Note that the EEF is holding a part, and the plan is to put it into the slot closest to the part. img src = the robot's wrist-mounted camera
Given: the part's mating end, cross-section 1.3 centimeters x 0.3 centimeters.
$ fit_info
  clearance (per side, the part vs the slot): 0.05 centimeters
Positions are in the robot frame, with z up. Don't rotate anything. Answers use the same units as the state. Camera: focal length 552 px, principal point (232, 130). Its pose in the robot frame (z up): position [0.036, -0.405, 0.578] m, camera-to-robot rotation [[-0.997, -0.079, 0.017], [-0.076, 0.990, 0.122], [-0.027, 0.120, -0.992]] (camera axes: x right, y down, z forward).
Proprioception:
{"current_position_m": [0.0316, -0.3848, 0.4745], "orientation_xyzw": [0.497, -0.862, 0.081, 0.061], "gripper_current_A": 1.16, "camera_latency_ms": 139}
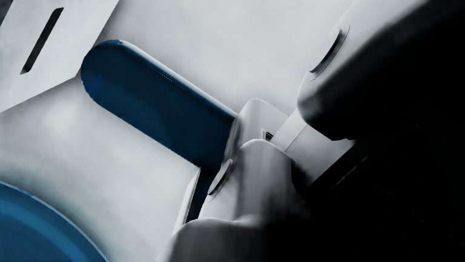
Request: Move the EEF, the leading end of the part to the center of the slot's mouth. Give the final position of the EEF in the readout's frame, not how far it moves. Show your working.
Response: Now at [0.0316, -0.3848, 0.4745]
Move by [0.0068, -0.0019, 0.0033]
x: 0.0316 + 0.0068 = 0.0384
y: -0.3848 - 0.0019 = -0.3867
z: 0.4745 + 0.0033 = 0.4778
So: [0.0384, -0.3867, 0.4778]
